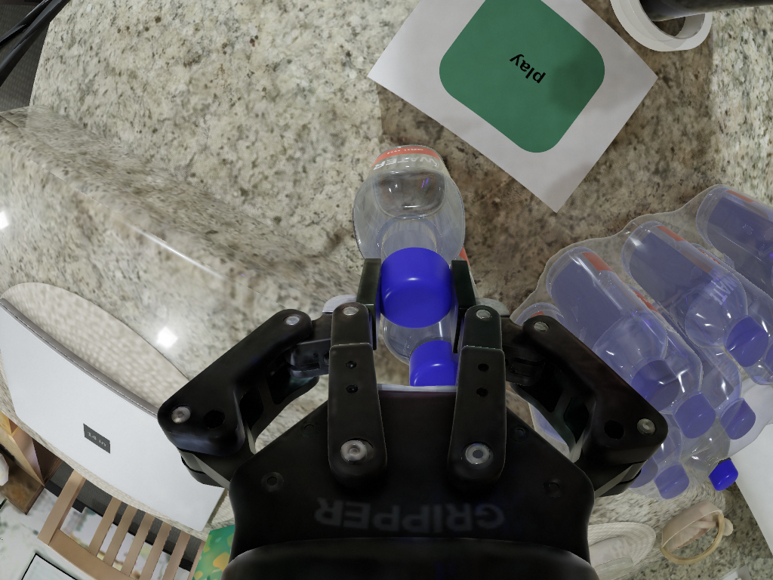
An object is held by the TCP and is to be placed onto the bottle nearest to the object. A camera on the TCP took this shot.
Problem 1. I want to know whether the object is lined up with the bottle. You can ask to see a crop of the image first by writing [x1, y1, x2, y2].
[330, 180, 470, 320]
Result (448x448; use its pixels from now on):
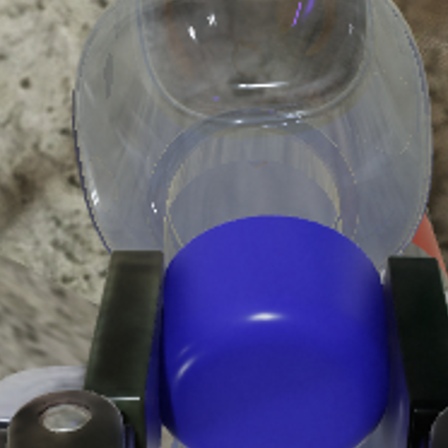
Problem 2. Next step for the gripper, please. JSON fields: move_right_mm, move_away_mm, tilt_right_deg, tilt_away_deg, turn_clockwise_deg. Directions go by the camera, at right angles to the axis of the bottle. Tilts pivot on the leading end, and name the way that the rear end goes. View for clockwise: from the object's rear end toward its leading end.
{"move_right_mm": -2.6, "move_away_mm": -5.9, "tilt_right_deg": 0, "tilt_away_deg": -16, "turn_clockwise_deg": 0}
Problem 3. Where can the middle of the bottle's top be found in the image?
(252, 246)
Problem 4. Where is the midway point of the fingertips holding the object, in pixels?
(271, 311)
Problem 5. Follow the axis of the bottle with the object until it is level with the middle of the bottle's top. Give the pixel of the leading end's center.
(270, 284)
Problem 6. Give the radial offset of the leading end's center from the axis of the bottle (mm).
6.4 mm
